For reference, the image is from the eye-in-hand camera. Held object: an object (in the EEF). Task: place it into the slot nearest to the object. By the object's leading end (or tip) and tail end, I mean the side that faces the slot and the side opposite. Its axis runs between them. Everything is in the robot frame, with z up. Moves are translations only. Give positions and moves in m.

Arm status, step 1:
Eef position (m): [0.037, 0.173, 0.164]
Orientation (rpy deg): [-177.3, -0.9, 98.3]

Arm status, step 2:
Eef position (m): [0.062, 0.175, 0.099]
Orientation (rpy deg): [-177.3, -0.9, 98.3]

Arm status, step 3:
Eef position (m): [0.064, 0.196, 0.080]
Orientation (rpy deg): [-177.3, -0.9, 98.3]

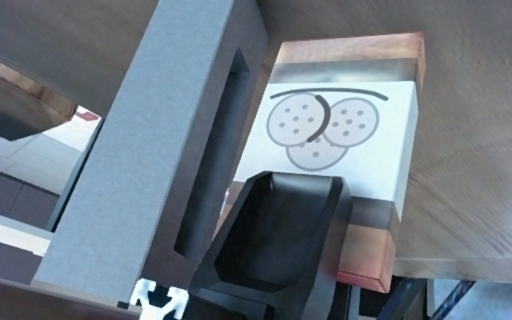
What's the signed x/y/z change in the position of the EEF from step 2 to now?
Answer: [0.002, 0.021, -0.019]
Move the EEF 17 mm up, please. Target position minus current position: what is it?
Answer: [0.000, 0.000, 0.017]
